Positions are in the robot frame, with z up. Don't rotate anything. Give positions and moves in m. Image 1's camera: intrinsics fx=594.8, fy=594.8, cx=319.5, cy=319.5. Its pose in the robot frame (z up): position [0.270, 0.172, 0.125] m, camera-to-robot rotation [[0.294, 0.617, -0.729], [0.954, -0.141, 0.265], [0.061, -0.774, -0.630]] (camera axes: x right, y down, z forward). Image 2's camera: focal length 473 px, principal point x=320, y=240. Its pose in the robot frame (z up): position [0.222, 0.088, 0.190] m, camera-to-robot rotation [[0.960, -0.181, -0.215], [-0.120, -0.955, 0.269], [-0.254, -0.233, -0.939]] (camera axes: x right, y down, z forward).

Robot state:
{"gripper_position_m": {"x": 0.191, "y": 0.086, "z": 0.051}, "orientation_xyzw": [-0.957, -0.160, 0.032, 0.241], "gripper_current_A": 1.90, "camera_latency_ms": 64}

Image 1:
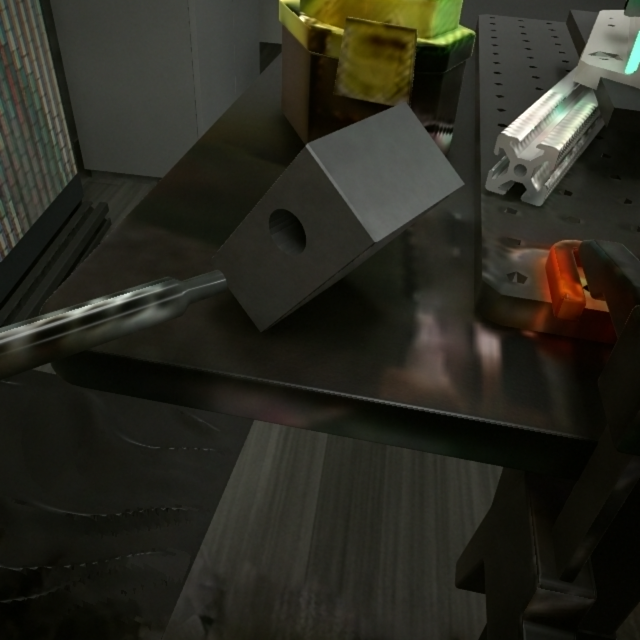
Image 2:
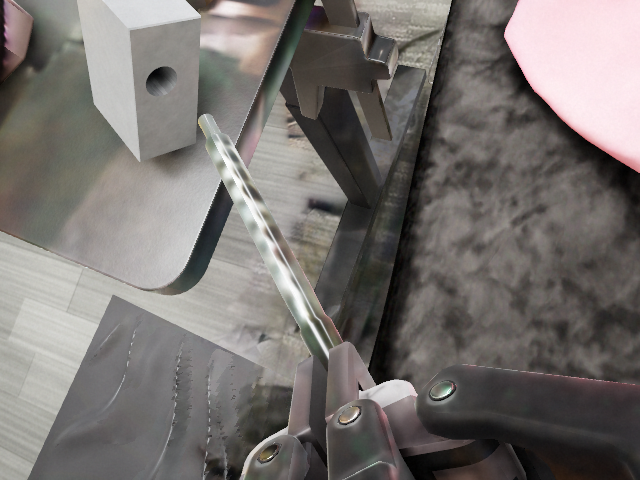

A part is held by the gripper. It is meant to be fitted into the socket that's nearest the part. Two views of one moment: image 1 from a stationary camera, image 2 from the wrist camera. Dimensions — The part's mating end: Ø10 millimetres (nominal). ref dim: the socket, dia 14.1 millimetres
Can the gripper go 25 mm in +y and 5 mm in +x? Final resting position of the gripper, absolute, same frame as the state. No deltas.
{"x": 0.196, "y": 0.111, "z": 0.051}

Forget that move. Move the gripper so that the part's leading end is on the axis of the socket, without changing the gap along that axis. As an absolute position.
{"x": 0.189, "y": 0.084, "z": 0.052}

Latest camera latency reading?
64 ms
